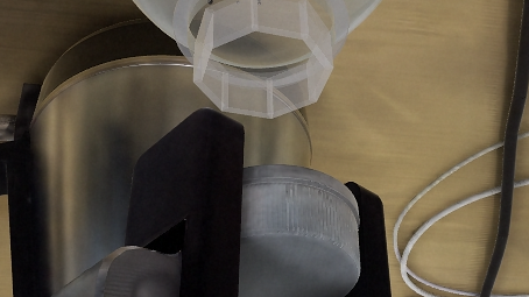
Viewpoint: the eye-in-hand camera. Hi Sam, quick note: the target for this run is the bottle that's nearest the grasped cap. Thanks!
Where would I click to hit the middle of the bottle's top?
(263, 74)
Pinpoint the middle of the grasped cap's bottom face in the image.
(271, 215)
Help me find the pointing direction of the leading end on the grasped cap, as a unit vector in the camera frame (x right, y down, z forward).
[-0.05, -0.77, 0.63]
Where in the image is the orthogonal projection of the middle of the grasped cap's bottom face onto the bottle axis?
(266, 166)
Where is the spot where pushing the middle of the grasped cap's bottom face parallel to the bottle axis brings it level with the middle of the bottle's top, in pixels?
(268, 127)
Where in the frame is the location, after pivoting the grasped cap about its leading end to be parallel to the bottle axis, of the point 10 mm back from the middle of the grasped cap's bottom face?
(273, 269)
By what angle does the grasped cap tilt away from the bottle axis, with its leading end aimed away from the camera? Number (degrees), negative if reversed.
1
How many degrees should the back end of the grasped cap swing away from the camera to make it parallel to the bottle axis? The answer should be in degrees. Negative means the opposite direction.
1
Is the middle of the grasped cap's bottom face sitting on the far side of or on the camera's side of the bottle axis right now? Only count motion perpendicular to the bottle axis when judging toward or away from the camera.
far side
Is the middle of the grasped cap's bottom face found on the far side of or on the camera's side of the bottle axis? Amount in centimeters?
far side, 1.40 cm
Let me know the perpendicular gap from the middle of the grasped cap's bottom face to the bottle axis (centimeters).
1.40 cm
